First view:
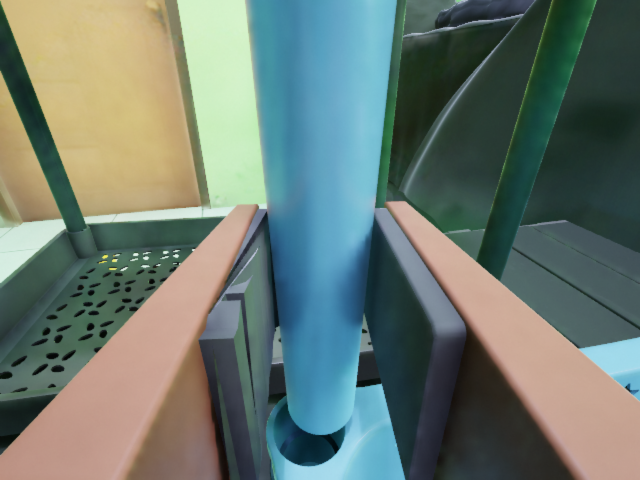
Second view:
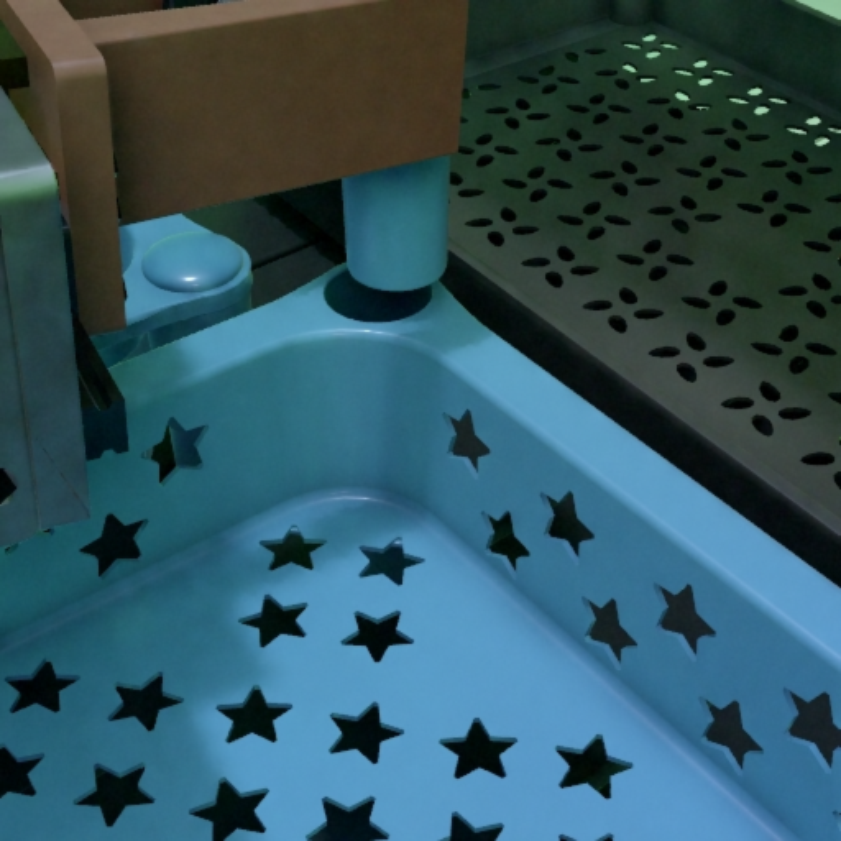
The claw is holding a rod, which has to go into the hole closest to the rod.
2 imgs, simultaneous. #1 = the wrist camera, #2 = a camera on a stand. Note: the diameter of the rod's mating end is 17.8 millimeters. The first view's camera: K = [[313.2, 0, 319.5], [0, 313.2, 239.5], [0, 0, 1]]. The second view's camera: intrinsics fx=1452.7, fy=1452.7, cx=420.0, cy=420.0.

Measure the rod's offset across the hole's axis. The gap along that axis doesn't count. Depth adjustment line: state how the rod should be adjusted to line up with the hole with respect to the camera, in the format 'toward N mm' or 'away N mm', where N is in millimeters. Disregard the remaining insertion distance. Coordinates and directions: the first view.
toward 2.5 mm
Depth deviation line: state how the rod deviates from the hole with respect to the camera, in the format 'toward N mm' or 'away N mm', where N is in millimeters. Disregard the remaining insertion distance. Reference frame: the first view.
away 2.5 mm
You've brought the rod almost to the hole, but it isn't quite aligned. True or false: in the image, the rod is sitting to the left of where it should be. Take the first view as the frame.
False
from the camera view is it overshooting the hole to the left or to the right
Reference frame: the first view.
to the right
